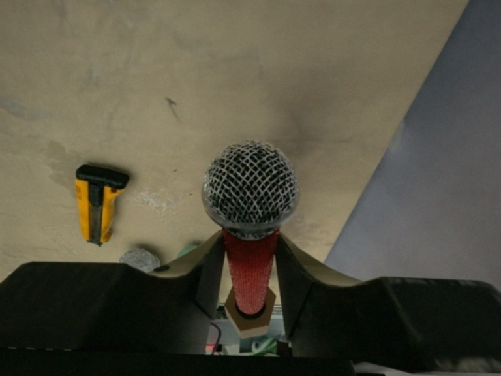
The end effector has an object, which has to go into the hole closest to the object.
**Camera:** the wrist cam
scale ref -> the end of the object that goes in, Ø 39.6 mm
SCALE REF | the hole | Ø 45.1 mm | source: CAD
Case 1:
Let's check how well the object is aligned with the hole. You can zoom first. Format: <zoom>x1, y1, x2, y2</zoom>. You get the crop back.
<zoom>160, 230, 300, 370</zoom>
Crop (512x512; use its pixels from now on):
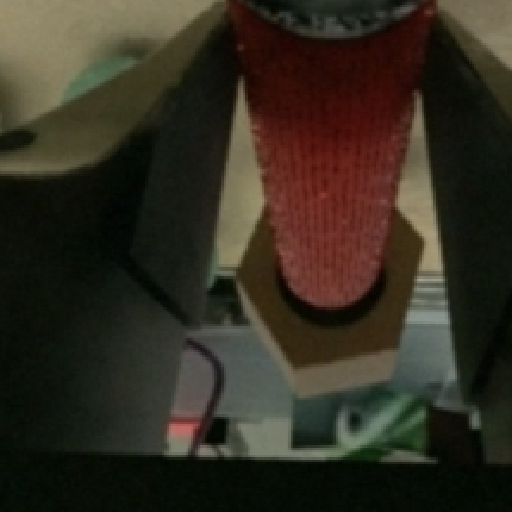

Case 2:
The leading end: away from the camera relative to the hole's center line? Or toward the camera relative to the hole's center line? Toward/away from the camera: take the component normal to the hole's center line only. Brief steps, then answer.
Leading end at x=330, y=246, hole at x=331, y=258
Gap along the axis ≈ 23.1 mm
Pushed straight in, it lands at x=330, y=266
Its miss has a component of 8.7 px toward the camera
Scale that way ≈ 2.9 px/mm
Offset = 8.7 / 2.9 = 3.0 mm
Answer: toward

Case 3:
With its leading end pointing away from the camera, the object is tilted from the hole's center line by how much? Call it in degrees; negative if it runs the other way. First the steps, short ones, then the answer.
If it were straight, the object would be seen about 17° from end-on
It's seen about 14° from end-on
Its rear end leans 17 - 14 = 3° toward the camera, so its leading end points away from the camera
Answer: 3

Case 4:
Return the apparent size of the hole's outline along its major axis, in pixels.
130

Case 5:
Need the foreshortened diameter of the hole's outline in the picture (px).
116

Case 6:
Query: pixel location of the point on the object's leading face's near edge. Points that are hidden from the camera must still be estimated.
x=330, y=308

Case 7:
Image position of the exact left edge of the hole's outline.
x=273, y=258

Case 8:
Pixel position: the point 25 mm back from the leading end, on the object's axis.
x=330, y=225

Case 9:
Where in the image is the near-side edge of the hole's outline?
x=331, y=327

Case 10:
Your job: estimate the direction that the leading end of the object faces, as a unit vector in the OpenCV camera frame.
[0.00, 0.70, 0.71]
